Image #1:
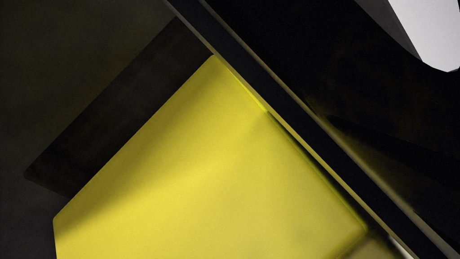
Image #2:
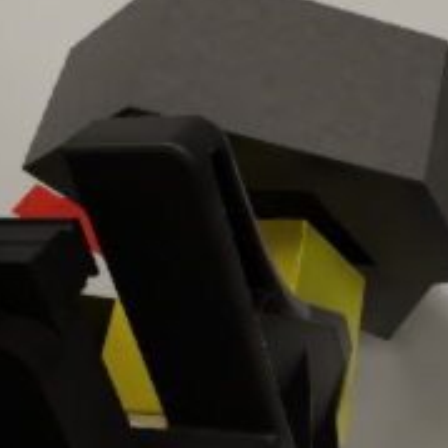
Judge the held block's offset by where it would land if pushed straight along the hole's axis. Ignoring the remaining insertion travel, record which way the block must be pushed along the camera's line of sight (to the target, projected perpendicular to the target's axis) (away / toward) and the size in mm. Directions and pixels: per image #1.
Toward, 8 mm
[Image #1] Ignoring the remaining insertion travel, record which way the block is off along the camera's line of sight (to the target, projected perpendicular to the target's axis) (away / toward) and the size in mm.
Away, 8 mm
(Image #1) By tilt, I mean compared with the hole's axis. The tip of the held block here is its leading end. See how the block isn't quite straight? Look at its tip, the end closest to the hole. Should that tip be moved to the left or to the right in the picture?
Right
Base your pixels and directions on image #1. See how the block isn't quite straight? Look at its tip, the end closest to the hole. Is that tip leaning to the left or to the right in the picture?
Left
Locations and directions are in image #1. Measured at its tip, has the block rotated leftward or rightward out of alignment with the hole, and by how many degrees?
Leftward, 4°
